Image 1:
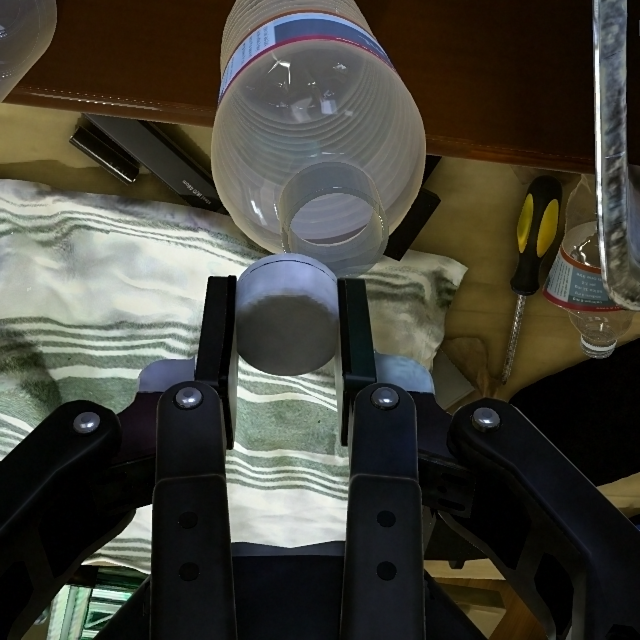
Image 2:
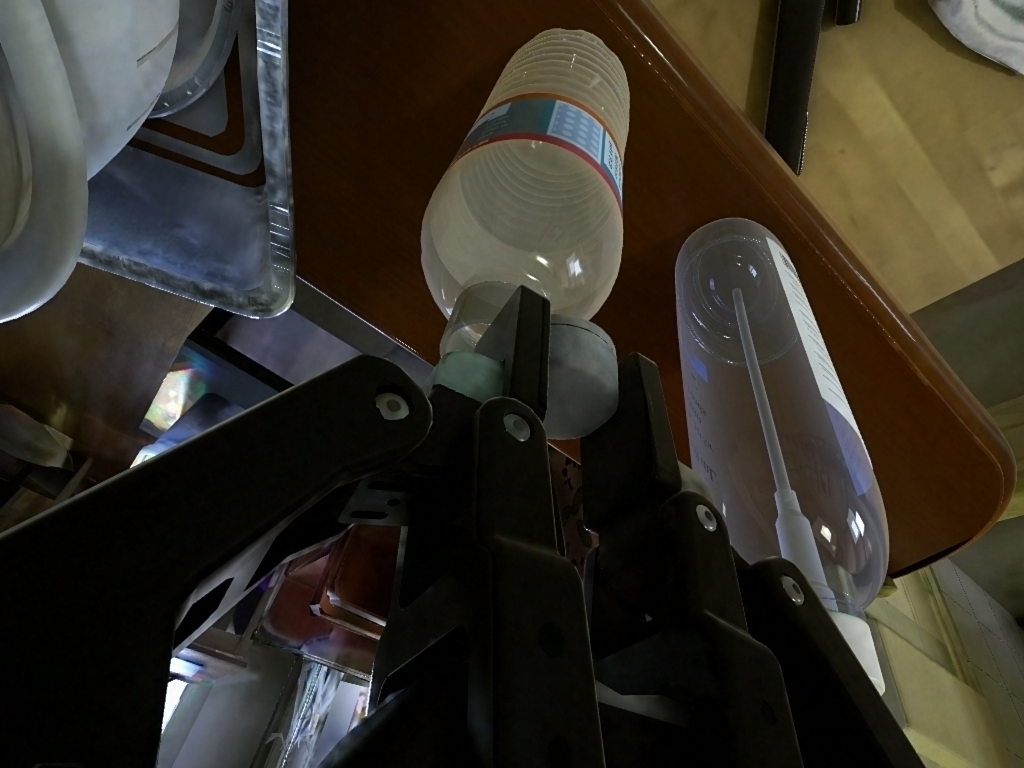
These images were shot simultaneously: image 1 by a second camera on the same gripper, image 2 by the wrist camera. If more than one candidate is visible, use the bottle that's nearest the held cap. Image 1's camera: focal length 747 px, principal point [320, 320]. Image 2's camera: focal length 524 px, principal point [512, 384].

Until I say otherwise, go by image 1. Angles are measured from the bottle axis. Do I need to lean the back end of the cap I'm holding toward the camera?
Yes.
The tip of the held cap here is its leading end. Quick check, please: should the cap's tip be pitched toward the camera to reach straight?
No
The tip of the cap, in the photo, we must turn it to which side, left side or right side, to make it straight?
left
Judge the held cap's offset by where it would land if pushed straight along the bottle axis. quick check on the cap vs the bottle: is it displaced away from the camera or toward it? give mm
away from the camera, 13 mm
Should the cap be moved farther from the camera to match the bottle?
No
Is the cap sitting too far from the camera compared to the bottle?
Yes
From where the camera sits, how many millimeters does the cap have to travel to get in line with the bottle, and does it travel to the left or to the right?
14 mm, to the right
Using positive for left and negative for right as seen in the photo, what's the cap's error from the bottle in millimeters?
+14 mm
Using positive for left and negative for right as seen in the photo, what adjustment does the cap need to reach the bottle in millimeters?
-14 mm
